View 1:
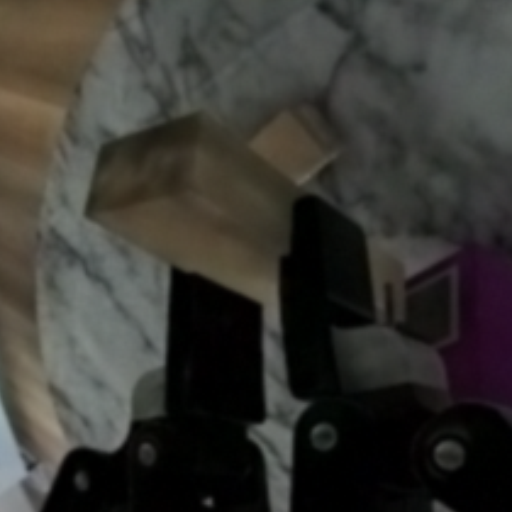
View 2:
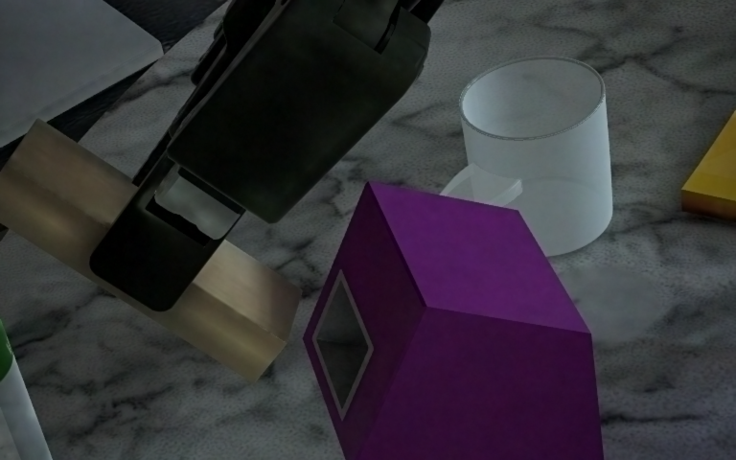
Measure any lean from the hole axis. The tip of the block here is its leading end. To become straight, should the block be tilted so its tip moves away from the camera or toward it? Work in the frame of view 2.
It should be tilted so its tip moves away from the camera.
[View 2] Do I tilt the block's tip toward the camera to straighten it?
No.
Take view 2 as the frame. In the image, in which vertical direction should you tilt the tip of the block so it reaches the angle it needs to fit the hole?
Up
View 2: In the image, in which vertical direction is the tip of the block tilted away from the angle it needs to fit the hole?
Down
